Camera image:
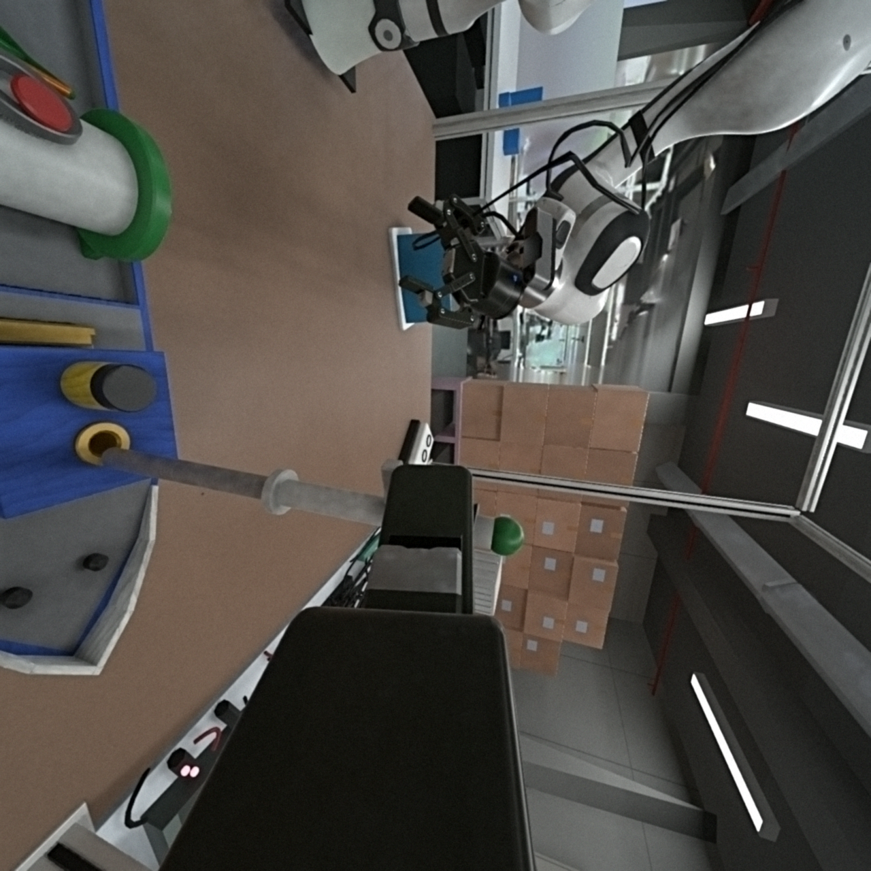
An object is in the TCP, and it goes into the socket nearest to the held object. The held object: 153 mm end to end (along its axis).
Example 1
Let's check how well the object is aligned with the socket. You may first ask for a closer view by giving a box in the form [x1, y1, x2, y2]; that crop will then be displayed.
[70, 400, 170, 500]
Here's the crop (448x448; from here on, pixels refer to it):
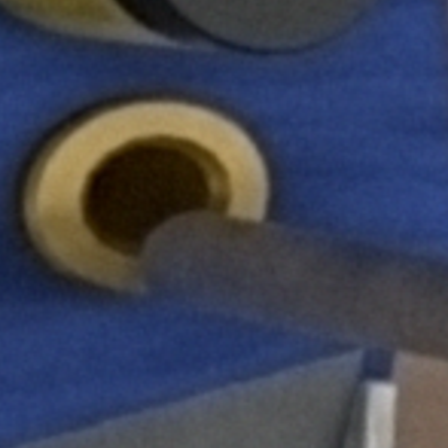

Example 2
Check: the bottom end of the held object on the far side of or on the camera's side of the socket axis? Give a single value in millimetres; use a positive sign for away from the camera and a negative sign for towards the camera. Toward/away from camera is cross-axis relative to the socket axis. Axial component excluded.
1

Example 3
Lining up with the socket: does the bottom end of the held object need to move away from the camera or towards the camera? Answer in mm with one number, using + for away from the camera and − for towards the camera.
-1

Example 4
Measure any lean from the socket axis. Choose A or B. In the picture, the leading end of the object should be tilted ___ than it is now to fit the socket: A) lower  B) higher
A

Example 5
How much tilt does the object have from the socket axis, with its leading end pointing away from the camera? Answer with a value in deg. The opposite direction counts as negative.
-5.0

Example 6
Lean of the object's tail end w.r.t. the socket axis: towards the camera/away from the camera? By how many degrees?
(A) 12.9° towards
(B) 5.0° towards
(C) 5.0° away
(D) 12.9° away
C
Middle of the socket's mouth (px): (158,197)
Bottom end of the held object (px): (177,254)
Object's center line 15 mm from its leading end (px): (318,282)
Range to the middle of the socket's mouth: 18.0 cm
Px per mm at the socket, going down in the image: 12.2
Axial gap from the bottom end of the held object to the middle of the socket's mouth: 2 mm
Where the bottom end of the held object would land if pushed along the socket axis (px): (158,251)
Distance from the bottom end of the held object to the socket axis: 5 mm
